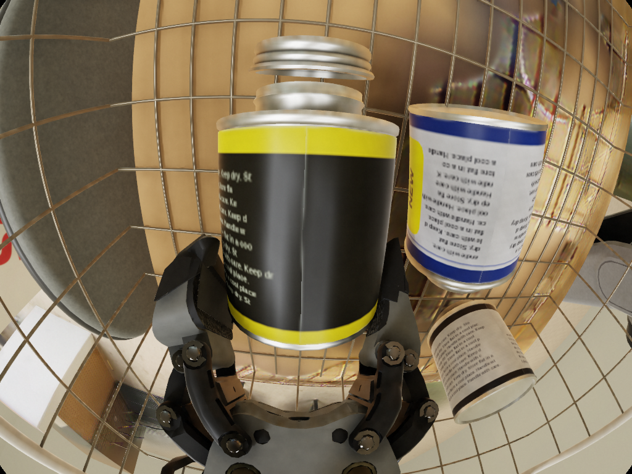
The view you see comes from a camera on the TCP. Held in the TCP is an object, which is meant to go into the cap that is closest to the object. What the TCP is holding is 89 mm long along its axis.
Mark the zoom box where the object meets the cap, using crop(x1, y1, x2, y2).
crop(160, 0, 520, 360)
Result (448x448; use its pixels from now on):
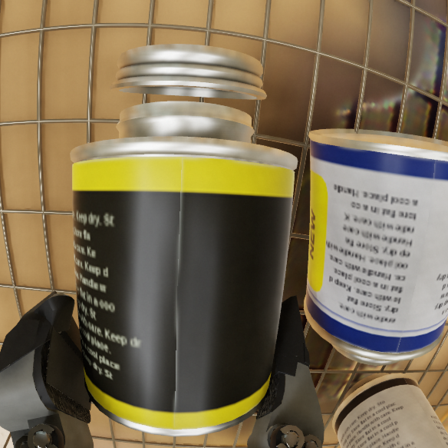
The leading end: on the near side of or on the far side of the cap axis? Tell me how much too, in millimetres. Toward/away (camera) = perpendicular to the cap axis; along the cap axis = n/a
Can't tell exactly from this view: probably between 10.0 mm to the near side and 11.0 mm to the far side. I'd look again from closer, or from another side.
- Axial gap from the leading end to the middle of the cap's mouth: 8.1 mm
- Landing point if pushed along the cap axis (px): (187, 91)
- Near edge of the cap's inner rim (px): (188, 86)
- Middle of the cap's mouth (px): (188, 92)
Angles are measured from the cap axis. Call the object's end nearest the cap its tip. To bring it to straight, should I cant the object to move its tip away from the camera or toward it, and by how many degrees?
Tip toward the camera, 12°
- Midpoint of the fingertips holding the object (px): (177, 296)
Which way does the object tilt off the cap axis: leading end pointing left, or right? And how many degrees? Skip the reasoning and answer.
1 deg left
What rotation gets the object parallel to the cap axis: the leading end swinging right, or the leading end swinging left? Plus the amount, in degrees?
1 deg right
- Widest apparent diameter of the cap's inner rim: 139 px
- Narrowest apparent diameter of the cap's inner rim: 9 px
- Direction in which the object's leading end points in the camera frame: [0.04, -0.95, -0.32]
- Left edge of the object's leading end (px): (120, 116)
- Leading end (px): (185, 116)
